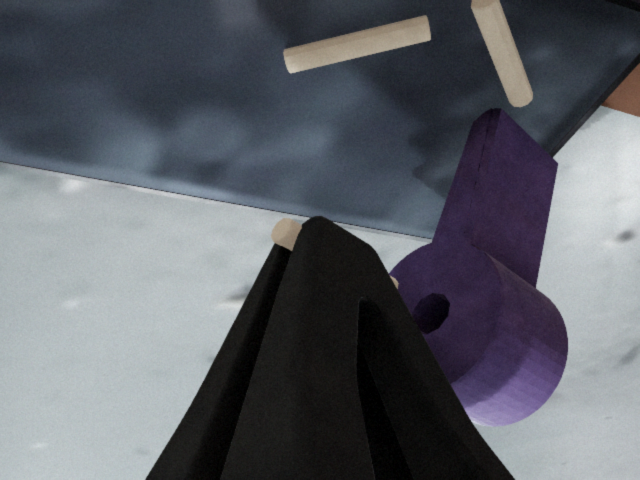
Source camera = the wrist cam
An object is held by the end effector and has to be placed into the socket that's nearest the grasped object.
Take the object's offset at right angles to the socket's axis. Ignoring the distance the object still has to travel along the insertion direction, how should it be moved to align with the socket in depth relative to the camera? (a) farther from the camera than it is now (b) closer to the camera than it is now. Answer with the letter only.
a
